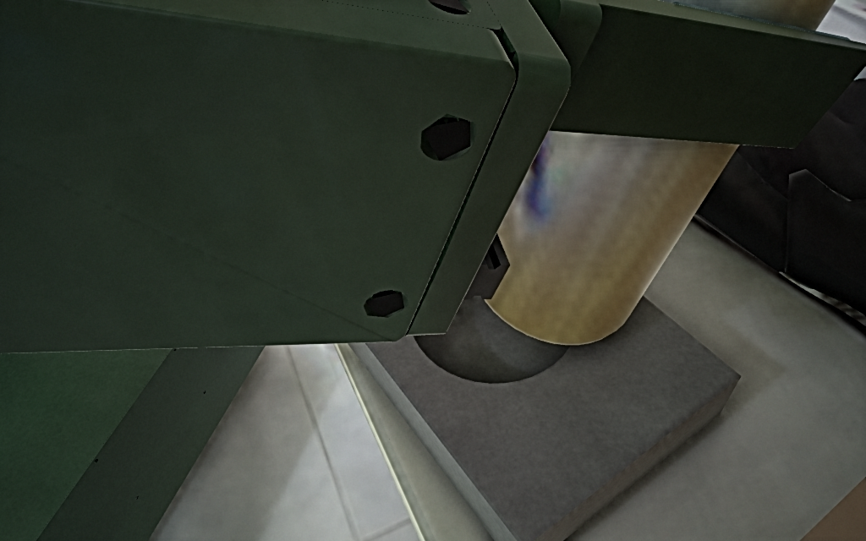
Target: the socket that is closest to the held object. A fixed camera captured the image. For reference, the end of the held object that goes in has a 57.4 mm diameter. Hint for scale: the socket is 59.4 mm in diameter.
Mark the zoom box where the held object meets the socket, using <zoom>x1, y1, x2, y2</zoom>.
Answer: <zoom>330, 71, 800, 541</zoom>
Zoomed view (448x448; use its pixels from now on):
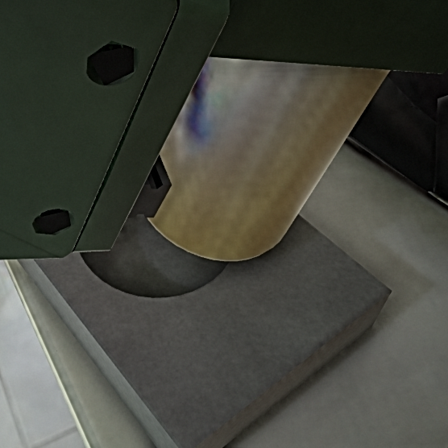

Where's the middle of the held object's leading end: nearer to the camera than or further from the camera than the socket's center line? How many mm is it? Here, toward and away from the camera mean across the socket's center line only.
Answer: further, 8.0 mm

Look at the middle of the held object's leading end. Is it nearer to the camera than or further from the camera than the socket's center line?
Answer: further

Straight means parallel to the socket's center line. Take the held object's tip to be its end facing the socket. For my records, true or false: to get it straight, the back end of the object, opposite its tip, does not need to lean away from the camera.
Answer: True

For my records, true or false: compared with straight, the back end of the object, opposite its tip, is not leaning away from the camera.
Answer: False

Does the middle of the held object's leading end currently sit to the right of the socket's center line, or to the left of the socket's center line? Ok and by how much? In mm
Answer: right, 19.2 mm

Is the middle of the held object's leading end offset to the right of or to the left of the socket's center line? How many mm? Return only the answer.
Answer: right, 19.2 mm

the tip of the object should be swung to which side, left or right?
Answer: right

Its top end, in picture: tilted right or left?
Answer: right
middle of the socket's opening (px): [155, 227]
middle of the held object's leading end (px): [209, 199]
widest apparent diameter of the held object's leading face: 155 px
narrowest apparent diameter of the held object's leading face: 109 px
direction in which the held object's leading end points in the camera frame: [-0.18, 0.64, 0.74]
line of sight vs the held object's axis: 45°
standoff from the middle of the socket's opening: 8.2 mm
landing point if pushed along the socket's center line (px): [208, 213]
